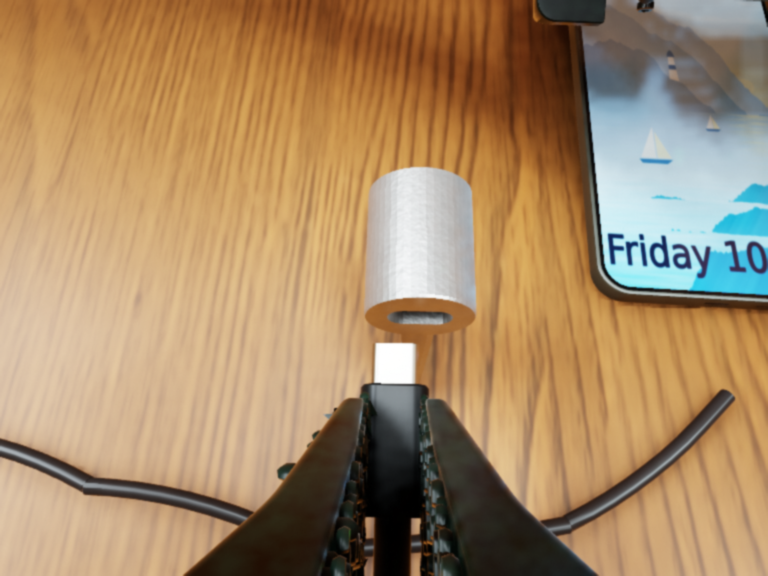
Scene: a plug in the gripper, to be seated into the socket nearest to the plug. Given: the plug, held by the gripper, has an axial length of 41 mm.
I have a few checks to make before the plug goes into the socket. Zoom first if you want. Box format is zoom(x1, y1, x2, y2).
zoom(170, 196, 550, 576)
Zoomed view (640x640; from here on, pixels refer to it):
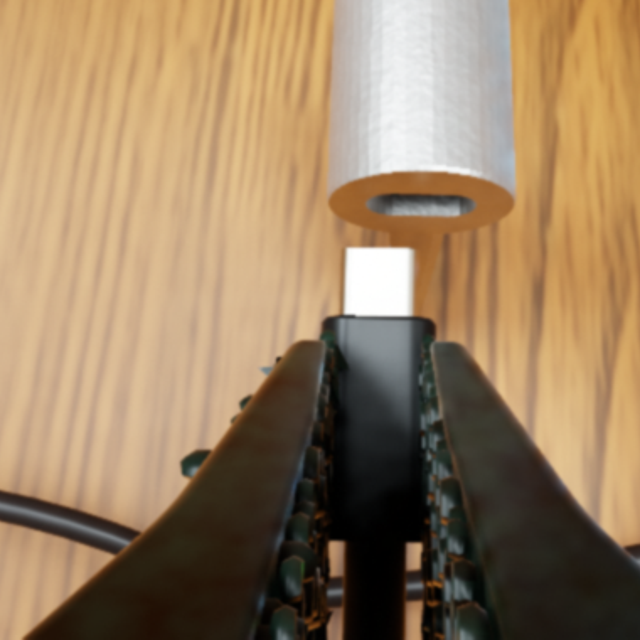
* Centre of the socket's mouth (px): (420,205)
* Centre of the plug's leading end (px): (379,250)
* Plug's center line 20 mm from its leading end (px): (376,444)
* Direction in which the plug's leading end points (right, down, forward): [0.02, -0.95, 0.32]
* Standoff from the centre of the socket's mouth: 0.8 cm
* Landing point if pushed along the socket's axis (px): (381,182)
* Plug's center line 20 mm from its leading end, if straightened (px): (376,443)
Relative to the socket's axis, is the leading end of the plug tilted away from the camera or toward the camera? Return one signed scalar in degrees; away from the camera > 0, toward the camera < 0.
-4
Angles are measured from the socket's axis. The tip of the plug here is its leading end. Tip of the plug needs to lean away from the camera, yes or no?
Yes
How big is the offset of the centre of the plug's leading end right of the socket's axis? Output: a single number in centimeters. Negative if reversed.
-0.5
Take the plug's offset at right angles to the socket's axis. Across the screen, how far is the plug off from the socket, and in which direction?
5 mm to the left
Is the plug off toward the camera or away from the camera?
toward the camera
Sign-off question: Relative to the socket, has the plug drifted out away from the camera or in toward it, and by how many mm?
In toward the camera, 7 mm
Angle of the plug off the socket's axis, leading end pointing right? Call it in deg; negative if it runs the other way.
0
